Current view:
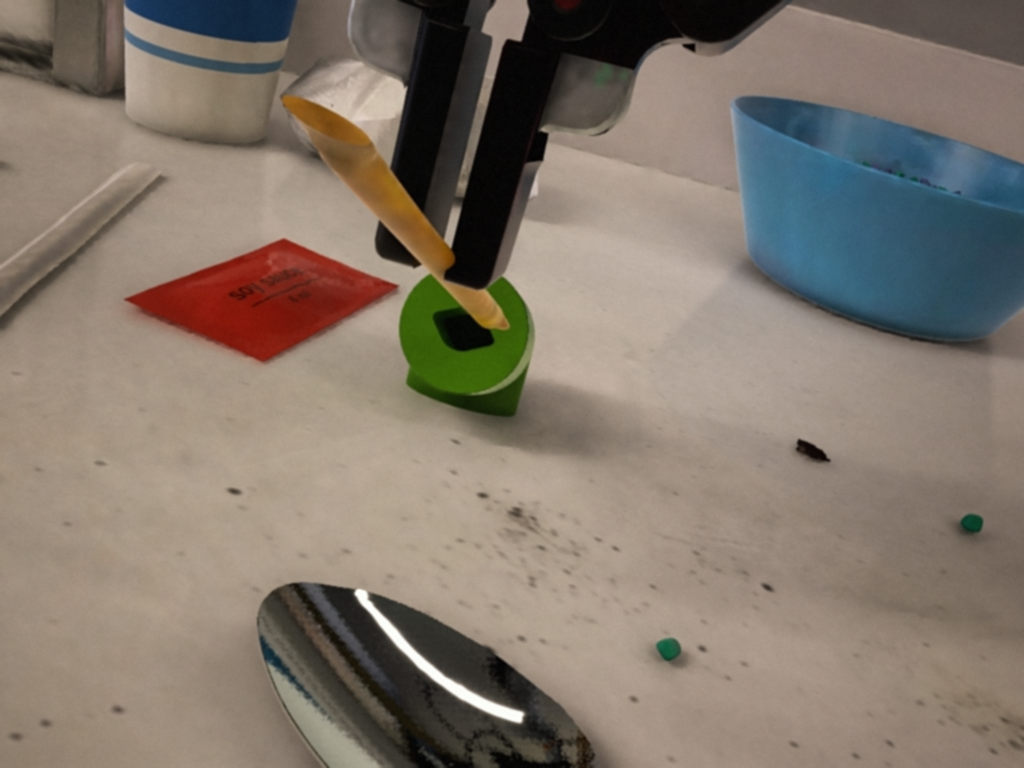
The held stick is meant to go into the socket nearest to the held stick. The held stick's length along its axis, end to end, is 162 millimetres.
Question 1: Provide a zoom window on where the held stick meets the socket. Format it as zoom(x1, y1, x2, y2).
zoom(360, 210, 600, 450)
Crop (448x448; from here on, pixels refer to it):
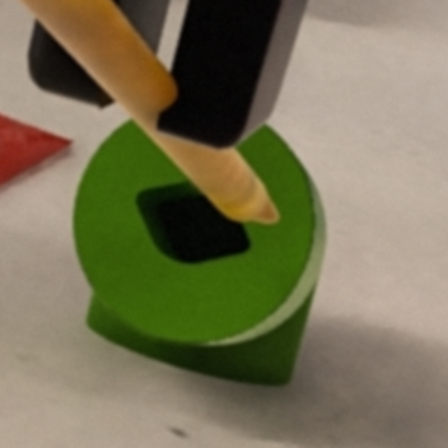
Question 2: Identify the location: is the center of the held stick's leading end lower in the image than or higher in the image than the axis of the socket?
higher
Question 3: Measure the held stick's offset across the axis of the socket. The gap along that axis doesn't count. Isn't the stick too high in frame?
Yes
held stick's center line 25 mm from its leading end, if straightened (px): (226, 187)
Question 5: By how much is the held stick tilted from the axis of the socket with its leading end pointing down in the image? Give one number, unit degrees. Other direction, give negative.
+2
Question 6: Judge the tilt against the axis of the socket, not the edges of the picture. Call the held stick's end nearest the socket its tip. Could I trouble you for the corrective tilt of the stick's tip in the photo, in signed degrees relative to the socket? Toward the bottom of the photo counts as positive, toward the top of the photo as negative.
-2°
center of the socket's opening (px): (192, 221)
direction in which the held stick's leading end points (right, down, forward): [0.08, 0.05, 1.00]
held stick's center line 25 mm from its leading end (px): (227, 180)
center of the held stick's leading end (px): (247, 203)
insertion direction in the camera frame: [0.08, 0.01, 1.00]
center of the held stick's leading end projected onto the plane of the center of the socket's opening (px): (257, 211)
